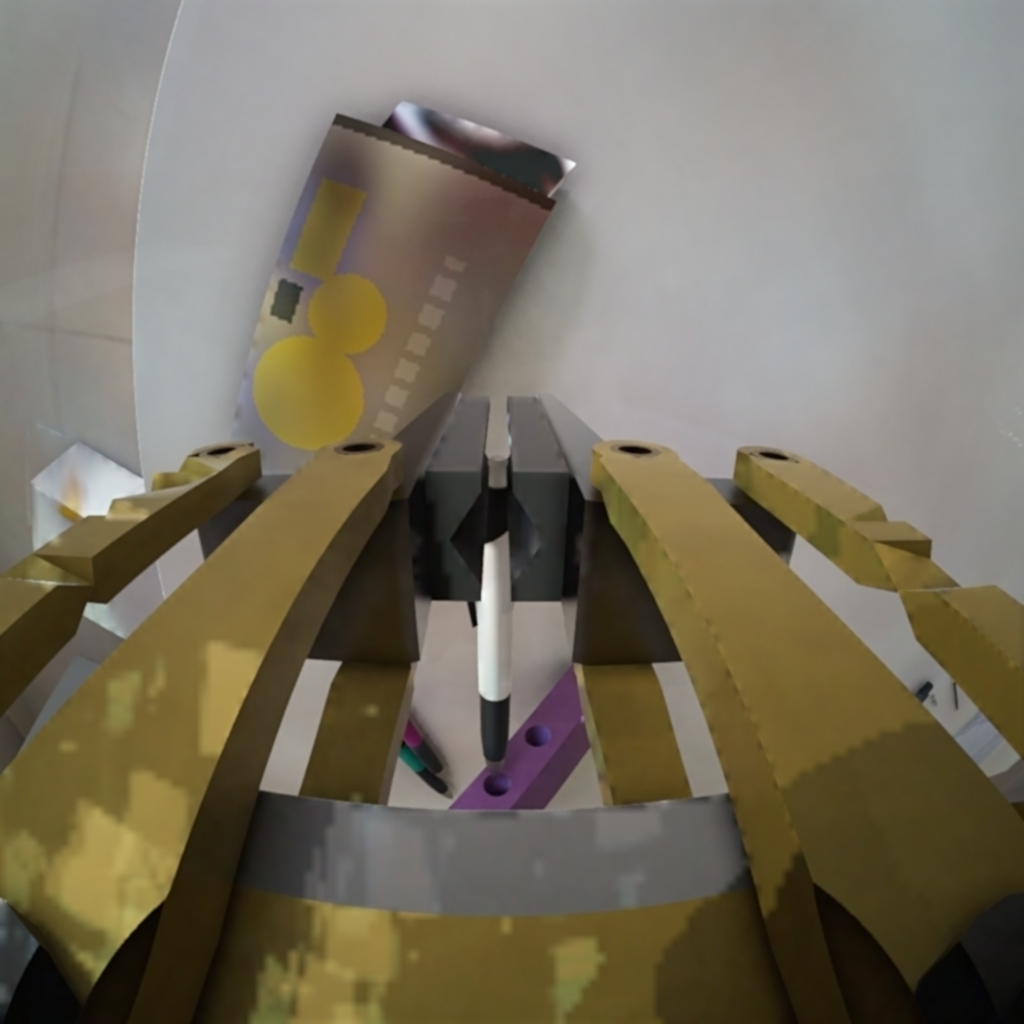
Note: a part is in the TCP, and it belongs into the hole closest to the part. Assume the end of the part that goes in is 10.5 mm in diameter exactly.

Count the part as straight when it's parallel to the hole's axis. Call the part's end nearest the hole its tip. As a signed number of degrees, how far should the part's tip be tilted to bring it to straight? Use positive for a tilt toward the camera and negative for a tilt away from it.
-5°
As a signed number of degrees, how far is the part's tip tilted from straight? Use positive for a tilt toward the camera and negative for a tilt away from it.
+5°
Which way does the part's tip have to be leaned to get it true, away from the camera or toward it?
Away
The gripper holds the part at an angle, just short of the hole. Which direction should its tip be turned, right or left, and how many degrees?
Right, 8 degrees
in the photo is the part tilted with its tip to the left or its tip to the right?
left
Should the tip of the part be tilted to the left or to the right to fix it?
The tip should be tilted to the right.
